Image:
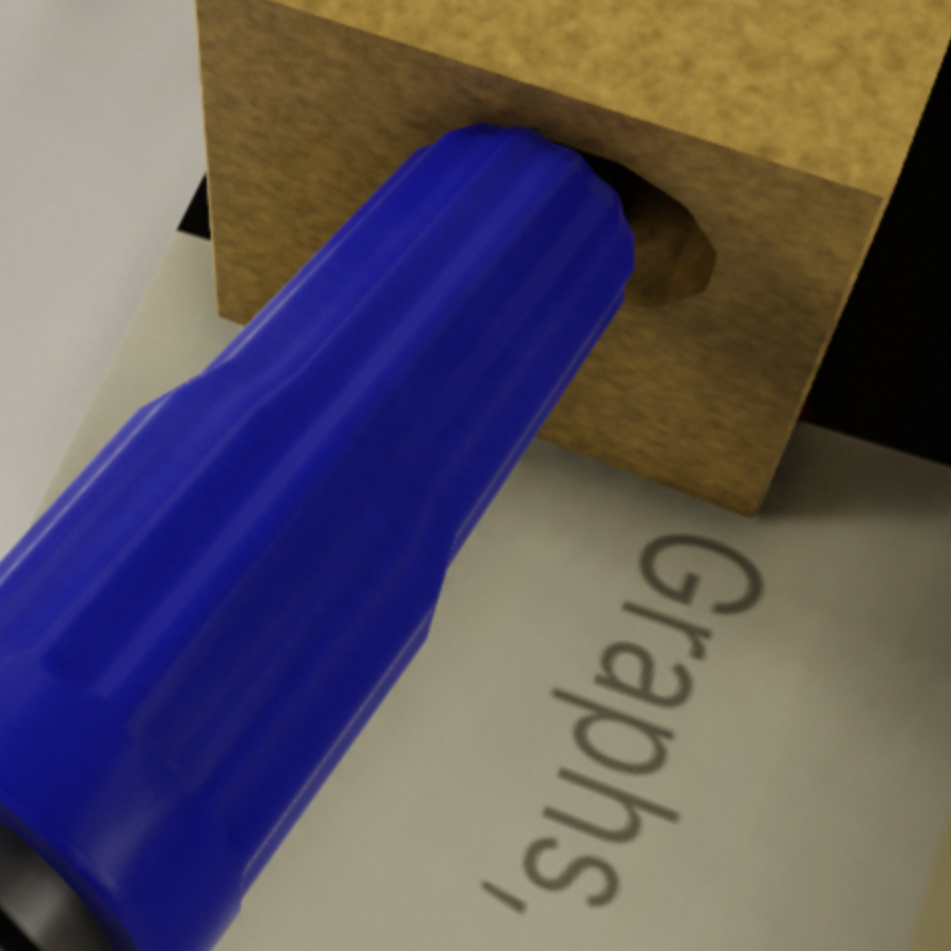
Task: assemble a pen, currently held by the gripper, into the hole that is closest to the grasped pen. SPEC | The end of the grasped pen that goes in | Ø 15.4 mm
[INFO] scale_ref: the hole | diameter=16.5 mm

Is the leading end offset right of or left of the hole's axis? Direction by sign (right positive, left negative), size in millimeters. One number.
-2.0
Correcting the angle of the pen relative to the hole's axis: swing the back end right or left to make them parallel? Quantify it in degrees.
right, 11°
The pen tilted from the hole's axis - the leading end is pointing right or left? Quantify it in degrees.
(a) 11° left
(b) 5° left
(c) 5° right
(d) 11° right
d
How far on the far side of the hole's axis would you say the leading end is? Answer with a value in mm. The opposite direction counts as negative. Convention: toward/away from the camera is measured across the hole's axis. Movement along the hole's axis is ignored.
-3.5
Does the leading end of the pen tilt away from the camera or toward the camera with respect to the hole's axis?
away
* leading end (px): (534, 204)
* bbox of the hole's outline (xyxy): [427, 135, 717, 307]
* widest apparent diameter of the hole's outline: 306 px
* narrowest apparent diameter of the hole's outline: 140 px
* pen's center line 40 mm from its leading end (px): (118, 722)
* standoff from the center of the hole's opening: 1.6 mm
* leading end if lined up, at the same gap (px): (556, 245)
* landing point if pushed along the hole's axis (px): (544, 182)
